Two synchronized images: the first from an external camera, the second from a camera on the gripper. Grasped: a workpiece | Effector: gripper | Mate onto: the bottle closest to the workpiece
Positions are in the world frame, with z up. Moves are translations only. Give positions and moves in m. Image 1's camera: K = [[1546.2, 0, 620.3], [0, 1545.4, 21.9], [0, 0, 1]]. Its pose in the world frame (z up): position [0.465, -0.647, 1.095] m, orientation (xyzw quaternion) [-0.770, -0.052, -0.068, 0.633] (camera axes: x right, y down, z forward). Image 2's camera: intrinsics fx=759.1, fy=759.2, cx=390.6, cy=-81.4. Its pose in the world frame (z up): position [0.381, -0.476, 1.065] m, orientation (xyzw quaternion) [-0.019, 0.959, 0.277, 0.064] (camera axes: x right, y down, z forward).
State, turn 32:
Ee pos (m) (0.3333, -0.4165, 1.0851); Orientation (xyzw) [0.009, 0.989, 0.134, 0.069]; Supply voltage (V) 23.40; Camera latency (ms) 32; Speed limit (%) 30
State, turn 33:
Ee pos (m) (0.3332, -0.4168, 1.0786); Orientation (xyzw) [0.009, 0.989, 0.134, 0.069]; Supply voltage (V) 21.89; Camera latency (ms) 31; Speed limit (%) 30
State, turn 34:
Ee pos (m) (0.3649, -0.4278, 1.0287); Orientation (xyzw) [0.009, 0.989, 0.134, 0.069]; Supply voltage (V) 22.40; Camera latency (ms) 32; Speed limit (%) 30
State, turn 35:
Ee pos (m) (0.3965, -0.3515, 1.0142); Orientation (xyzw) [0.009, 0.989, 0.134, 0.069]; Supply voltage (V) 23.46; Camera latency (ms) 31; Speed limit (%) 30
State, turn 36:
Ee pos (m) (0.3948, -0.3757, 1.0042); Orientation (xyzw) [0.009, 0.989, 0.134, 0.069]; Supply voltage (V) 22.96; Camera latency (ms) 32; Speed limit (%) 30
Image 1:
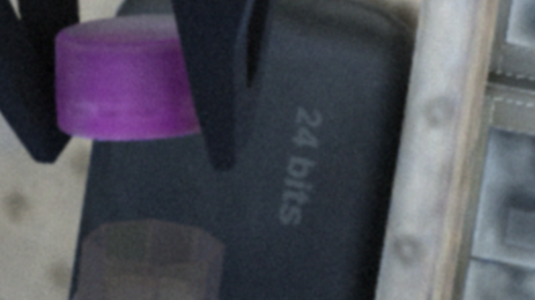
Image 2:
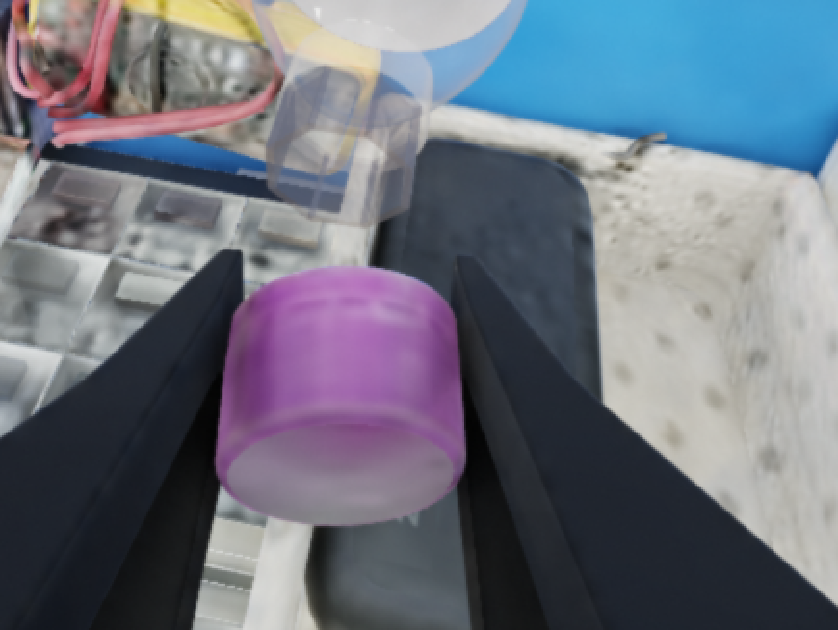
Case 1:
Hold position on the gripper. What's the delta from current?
(0.0000, 0.0000, 0.0000)
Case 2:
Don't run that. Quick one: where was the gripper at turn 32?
(0.3333, -0.4165, 1.0851)
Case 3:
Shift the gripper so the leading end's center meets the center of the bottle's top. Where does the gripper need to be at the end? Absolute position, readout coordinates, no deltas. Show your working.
Now at (0.3948, -0.3757, 1.0042)
Move by (0.0050, -0.0031, -0.0218)
x: 0.3948 + 0.0050 = 0.3998
y: -0.3757 - 0.0031 = -0.3788
z: 1.0042 - 0.0218 = 0.9824
So: (0.3998, -0.3788, 0.9824)
